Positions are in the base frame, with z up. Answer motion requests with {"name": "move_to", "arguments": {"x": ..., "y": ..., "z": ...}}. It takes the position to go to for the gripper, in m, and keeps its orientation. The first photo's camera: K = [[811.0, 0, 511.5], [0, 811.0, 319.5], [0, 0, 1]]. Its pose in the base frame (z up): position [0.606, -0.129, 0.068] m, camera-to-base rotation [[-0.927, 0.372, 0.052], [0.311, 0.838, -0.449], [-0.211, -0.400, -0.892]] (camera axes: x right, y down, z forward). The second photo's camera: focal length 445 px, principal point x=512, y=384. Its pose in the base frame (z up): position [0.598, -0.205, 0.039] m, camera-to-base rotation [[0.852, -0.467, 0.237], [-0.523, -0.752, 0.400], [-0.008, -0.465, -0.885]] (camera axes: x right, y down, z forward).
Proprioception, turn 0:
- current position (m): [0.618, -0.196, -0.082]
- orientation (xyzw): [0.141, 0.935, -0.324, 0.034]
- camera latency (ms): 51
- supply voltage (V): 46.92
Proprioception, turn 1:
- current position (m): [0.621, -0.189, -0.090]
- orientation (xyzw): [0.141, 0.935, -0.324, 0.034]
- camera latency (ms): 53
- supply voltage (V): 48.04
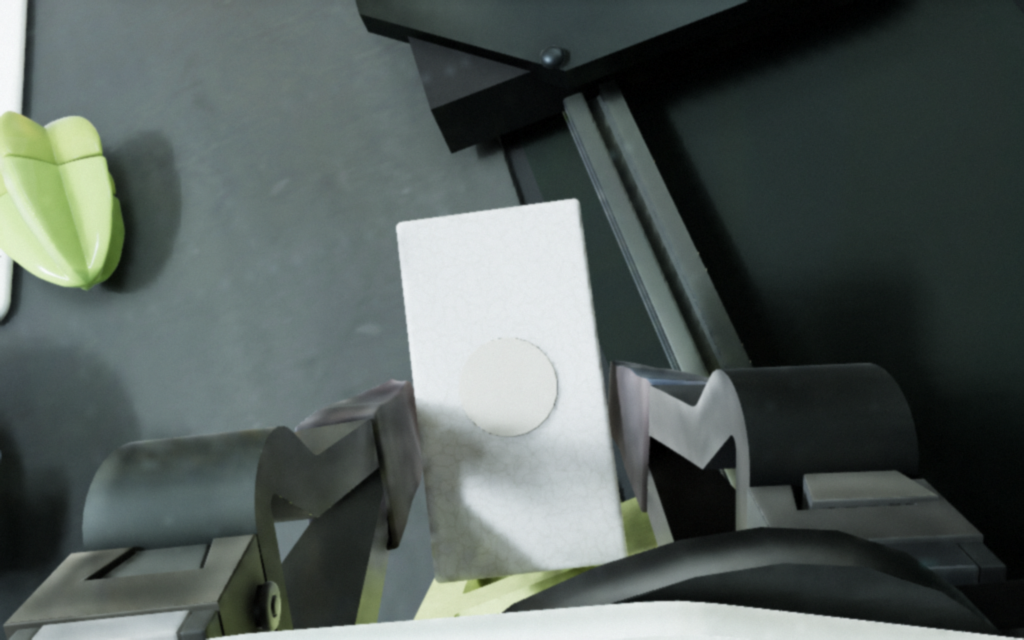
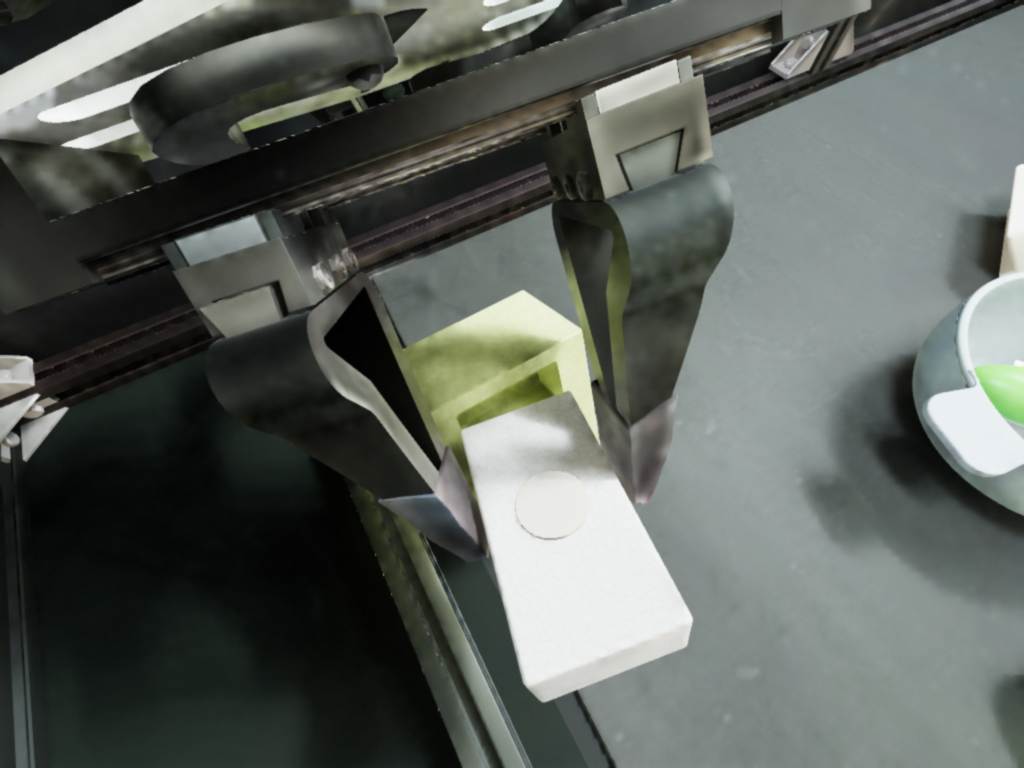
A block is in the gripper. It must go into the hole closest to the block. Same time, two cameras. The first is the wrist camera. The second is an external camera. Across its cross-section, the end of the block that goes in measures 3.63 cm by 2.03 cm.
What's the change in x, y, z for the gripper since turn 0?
[0.003, 0.007, -0.008]

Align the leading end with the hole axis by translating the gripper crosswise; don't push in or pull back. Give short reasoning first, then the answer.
Now at [0.621, -0.189, -0.090]
Move by [0.002, 0.001, 0.002]
x: 0.621 + 0.002 = 0.623
y: -0.189 + 0.001 = -0.188
z: -0.090 + 0.002 = -0.088
So: {"name": "move_to", "arguments": {"x": 0.623, "y": -0.188, "z": -0.088}}
